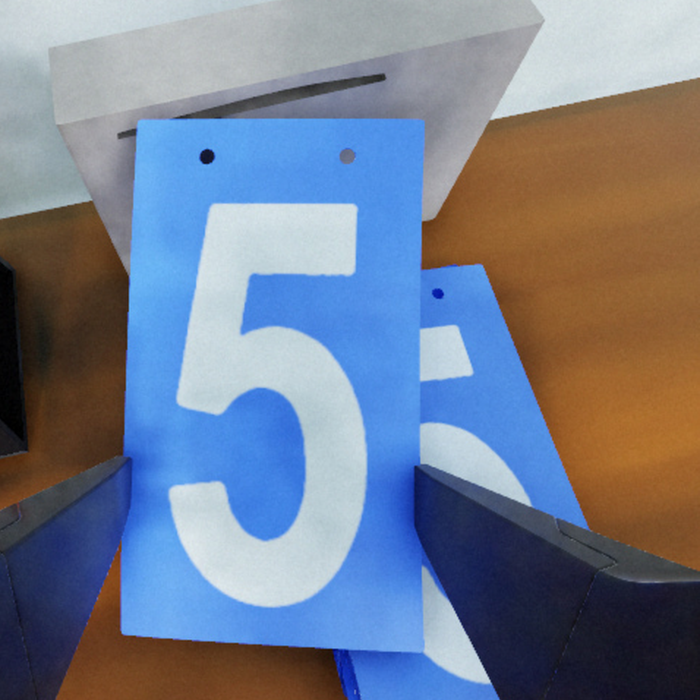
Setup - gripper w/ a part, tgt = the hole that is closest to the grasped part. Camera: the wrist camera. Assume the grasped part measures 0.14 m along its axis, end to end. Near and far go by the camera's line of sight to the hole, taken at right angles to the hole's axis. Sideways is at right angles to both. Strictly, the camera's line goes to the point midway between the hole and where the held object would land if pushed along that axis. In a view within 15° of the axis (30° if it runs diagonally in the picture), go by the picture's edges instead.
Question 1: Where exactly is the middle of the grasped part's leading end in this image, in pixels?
(277, 116)
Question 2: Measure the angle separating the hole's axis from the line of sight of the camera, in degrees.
37
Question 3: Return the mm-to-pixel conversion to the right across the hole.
3.6
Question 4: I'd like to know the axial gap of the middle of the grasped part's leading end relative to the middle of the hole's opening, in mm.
13
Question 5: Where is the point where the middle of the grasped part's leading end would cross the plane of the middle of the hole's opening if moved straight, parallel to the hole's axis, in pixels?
(266, 84)
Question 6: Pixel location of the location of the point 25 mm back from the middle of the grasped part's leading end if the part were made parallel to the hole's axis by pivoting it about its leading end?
(301, 185)
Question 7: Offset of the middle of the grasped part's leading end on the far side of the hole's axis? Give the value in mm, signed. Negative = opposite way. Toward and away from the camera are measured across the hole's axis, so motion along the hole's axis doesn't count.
-3
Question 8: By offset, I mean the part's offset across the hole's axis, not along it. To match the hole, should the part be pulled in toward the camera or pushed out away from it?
Pushed out
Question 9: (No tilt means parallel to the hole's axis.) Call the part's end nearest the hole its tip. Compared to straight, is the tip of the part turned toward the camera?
Yes
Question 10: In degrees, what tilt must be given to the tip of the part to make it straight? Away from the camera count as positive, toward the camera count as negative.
+10°
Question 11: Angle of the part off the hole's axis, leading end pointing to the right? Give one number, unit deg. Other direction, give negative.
18
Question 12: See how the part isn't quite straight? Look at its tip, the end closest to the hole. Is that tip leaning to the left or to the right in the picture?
Right
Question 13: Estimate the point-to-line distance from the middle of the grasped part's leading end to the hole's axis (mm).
6
